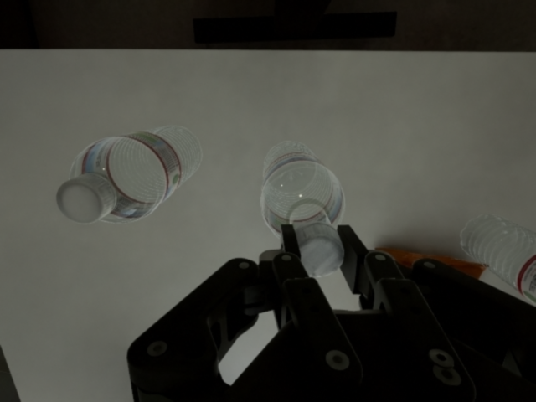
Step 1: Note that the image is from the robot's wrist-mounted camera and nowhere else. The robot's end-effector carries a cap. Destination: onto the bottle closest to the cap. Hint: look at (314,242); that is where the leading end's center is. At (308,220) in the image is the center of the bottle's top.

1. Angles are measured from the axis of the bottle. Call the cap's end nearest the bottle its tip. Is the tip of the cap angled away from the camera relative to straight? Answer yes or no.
no
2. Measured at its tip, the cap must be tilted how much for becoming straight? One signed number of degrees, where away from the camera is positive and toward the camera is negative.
+8°
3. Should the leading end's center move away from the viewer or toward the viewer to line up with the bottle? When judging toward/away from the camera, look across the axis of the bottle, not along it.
toward
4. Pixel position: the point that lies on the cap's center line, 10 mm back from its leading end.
(317,252)
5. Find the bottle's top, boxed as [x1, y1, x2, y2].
[285, 199, 331, 241]
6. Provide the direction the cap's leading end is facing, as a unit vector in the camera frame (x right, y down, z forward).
[-0.02, -0.45, 0.90]
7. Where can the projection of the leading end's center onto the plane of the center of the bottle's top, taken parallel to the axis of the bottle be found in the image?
(309,225)
